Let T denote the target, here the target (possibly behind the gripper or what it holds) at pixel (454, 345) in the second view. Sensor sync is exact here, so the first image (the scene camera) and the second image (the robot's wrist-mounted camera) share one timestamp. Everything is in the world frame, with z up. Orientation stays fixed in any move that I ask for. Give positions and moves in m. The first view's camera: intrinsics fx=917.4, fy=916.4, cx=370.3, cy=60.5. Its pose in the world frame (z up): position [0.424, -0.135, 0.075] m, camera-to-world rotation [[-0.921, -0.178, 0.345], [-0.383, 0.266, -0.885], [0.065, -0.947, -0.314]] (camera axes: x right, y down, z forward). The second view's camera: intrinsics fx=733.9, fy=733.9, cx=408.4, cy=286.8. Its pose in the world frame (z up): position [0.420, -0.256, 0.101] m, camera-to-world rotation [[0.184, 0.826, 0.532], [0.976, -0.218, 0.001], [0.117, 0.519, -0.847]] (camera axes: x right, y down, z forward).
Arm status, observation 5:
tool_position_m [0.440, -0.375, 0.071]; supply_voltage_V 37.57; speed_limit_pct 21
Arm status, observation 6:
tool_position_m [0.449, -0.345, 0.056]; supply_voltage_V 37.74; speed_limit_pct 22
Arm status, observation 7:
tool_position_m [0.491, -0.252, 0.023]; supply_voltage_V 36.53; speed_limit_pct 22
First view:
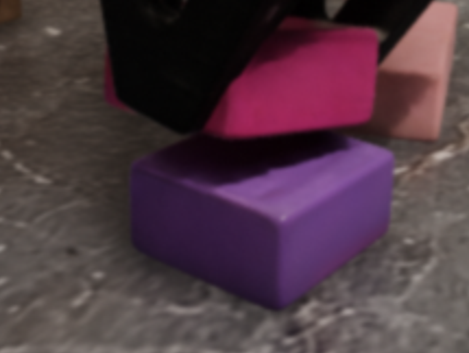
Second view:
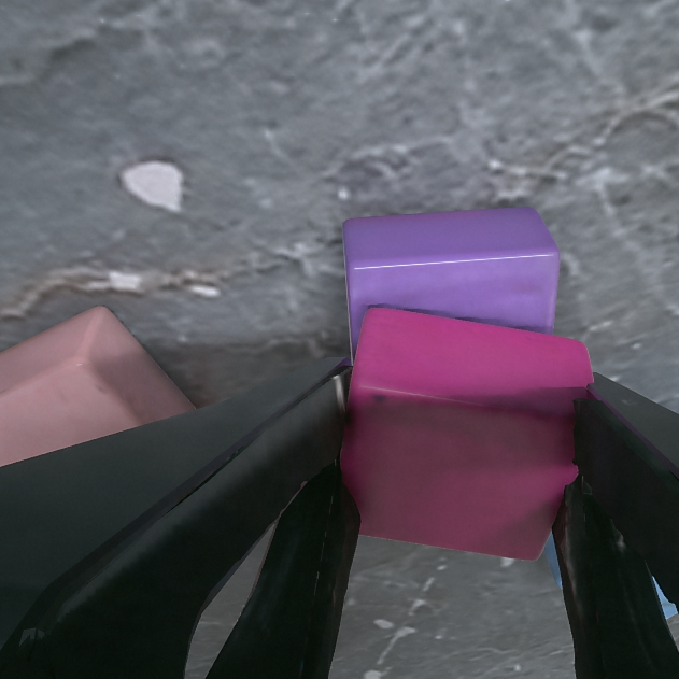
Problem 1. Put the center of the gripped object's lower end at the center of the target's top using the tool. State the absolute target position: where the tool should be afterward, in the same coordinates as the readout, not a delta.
[0.485, -0.251, 0.018]
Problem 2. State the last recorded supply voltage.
36.53 V
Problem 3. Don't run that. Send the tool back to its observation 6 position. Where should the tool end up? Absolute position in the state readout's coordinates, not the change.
[0.449, -0.345, 0.056]
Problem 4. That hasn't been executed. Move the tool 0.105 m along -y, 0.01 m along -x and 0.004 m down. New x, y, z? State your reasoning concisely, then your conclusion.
Now at [0.491, -0.252, 0.023]
Move by [-0.010, -0.105, -0.004]
x: 0.491 - 0.010 = 0.481
y: -0.252 - 0.105 = -0.357
z: 0.023 - 0.004 = 0.019
Answer: [0.481, -0.357, 0.019]
